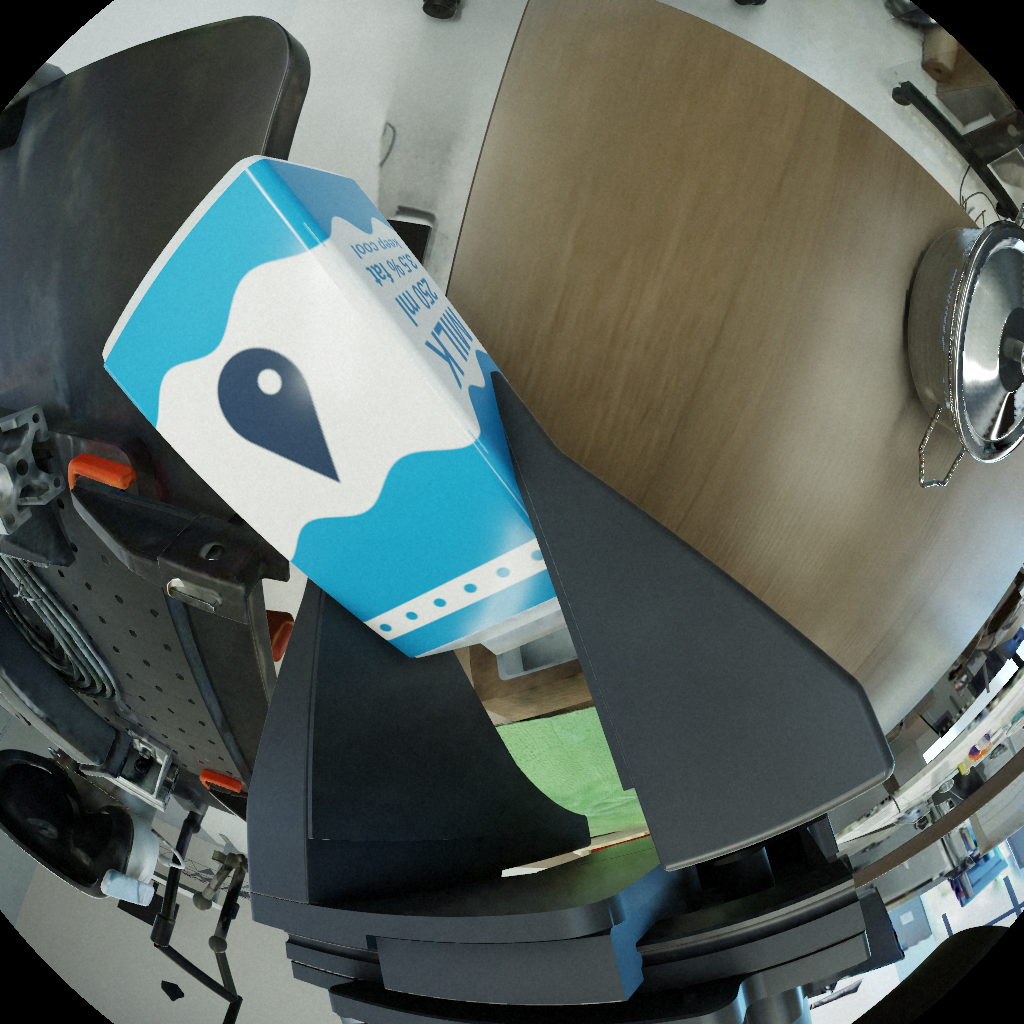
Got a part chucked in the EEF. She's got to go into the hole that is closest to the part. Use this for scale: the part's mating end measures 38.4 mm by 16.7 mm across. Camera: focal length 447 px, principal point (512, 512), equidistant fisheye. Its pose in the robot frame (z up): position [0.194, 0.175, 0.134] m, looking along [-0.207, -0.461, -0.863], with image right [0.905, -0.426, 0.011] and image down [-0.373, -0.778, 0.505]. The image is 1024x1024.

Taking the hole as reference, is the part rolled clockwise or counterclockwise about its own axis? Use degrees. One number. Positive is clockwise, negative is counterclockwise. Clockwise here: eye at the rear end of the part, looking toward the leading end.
0
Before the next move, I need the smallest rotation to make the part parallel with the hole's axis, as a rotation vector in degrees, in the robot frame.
[15, 3, -8]
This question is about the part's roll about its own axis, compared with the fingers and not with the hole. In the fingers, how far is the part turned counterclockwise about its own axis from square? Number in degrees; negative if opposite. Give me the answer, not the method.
-1
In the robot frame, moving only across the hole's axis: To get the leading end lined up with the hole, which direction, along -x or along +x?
-x
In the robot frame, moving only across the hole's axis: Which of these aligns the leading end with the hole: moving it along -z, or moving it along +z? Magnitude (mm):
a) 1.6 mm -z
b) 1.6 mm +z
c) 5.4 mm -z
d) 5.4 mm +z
c
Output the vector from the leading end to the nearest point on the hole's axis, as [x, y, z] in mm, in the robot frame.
[-2.3, 2.0, -5.4]
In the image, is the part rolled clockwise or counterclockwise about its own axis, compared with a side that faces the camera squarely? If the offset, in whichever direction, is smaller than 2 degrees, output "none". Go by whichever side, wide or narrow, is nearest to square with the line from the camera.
Clockwise
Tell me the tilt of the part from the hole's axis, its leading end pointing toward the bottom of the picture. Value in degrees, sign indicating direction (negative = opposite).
13
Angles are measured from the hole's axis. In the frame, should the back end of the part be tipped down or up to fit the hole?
down
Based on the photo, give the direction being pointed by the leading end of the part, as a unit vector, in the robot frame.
[0.14, -0.99, -0.10]
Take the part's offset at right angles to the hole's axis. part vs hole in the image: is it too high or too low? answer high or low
low
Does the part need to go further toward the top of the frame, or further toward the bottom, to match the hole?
Further toward the top
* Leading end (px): (561, 626)
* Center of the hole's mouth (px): (564, 629)
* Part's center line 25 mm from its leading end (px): (504, 566)
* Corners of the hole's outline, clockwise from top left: (497, 624), (621, 579), (640, 633), (506, 677)
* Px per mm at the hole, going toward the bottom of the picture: 3.3
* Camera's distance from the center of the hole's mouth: 12.7 cm
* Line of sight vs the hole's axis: 27 degrees
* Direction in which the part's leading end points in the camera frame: [0.55, 0.67, 0.51]
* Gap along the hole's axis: 14.3 mm
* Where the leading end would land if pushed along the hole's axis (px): (577, 644)
